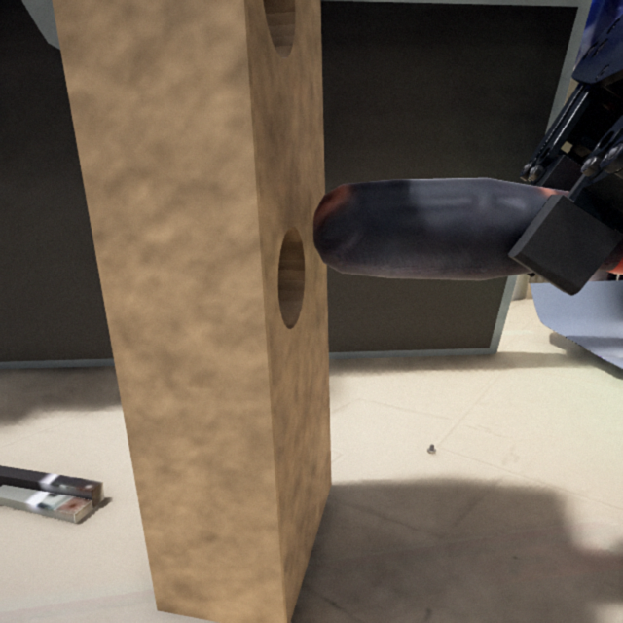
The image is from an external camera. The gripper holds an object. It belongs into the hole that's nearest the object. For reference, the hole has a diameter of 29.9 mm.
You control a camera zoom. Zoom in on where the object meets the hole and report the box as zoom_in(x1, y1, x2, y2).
zoom_in(190, 120, 540, 470)
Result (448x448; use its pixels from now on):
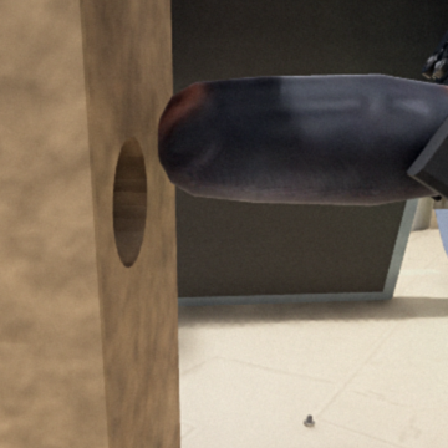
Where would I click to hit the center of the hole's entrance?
(131, 202)
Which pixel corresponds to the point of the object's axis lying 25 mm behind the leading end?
(269, 140)
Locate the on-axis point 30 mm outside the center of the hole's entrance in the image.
(265, 206)
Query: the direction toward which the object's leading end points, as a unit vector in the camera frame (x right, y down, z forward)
[-0.99, -0.02, 0.10]
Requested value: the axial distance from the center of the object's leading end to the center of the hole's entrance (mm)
5.2
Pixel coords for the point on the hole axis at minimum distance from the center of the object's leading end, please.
(153, 202)
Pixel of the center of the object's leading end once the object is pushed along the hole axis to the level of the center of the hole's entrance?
(135, 139)
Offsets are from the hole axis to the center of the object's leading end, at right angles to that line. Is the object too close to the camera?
No.
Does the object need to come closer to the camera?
Yes.
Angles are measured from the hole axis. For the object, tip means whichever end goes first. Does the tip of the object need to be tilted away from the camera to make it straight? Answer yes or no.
yes
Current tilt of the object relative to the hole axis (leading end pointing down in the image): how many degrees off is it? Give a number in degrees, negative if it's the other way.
0.5
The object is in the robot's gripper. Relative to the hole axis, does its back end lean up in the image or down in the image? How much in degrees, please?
0.5° up
